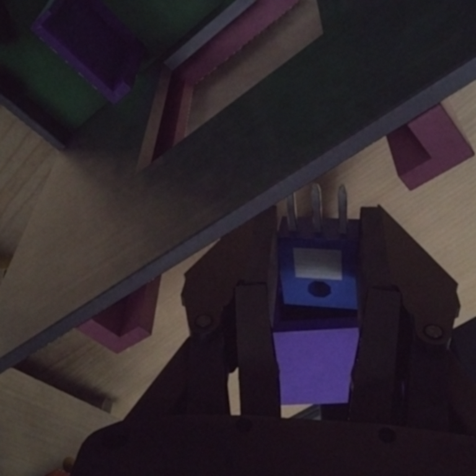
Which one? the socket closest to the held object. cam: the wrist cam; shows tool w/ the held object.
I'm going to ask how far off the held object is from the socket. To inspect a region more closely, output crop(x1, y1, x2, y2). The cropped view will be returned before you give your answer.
crop(210, 140, 460, 390)
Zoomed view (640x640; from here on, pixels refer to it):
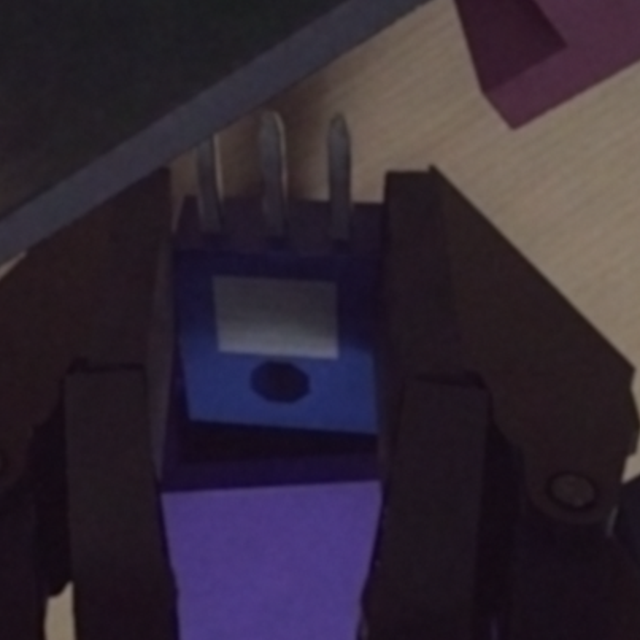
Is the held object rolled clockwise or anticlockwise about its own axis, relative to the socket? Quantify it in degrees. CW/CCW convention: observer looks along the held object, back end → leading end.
11° clockwise
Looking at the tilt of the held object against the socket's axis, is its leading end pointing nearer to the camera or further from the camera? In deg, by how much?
2° nearer
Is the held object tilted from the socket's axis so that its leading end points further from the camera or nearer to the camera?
Nearer
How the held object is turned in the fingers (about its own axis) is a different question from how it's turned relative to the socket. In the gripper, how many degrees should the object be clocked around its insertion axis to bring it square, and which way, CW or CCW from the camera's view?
6° CCW
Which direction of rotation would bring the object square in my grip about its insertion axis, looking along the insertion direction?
Counterclockwise
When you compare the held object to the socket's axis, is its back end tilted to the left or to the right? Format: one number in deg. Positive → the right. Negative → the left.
-1
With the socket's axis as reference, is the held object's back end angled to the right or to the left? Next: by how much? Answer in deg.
1° left
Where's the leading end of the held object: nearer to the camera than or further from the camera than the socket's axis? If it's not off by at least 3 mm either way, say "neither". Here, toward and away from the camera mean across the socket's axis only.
neither
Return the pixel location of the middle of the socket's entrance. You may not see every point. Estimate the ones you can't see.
x=286, y=413
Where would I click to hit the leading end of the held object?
x=286, y=398
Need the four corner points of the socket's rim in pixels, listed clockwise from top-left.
x=174, y=378, x=390, y=364, x=406, y=450, x=177, y=464
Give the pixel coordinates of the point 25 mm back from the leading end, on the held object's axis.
x=279, y=265
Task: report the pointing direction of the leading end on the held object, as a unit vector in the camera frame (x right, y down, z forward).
[0.13, 0.75, 0.65]
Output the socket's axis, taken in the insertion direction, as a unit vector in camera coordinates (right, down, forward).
[0.12, 0.73, 0.67]
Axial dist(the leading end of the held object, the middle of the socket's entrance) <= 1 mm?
Yes
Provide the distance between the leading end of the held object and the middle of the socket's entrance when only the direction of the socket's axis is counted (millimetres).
1.0
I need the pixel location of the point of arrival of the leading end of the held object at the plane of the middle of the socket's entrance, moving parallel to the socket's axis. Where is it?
x=286, y=403
